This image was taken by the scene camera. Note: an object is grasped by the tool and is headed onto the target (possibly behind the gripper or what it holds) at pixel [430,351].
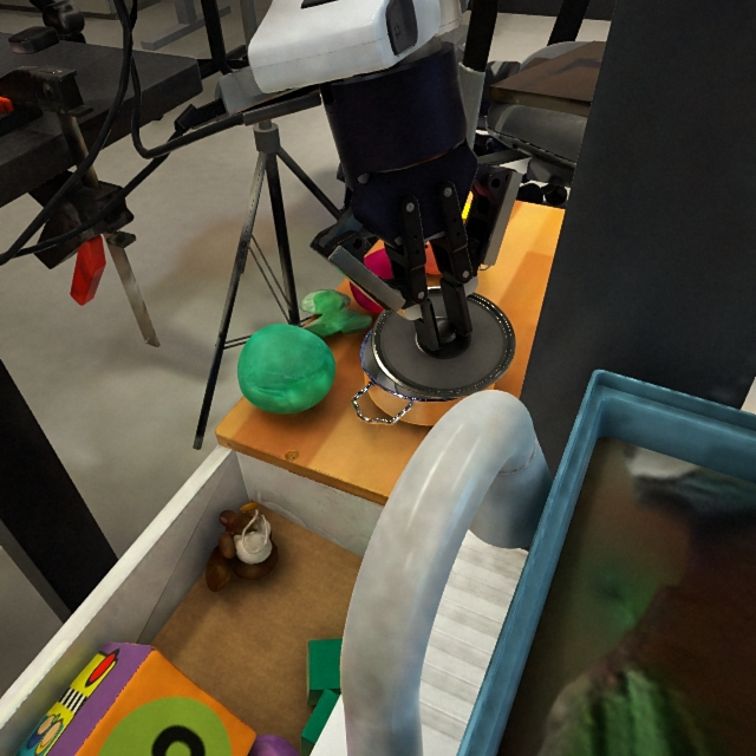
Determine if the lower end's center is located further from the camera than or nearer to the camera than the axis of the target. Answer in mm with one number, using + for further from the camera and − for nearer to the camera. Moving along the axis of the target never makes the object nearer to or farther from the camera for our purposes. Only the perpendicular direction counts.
-1
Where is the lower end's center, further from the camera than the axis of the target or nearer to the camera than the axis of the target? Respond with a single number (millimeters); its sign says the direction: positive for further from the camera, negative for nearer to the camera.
-1
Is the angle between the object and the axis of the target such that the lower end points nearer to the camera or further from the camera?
Further
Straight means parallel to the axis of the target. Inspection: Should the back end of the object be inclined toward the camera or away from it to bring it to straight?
The back end should be inclined 11° away from the camera.
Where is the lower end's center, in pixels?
(442, 340)
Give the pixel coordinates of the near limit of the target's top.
(427, 401)
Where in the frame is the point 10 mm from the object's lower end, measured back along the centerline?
(443, 331)
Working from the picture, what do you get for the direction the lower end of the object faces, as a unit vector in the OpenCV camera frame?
[0.04, 0.59, 0.81]
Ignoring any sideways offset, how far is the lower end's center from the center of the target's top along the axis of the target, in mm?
12 mm
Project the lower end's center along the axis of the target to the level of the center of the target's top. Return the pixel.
(442, 353)
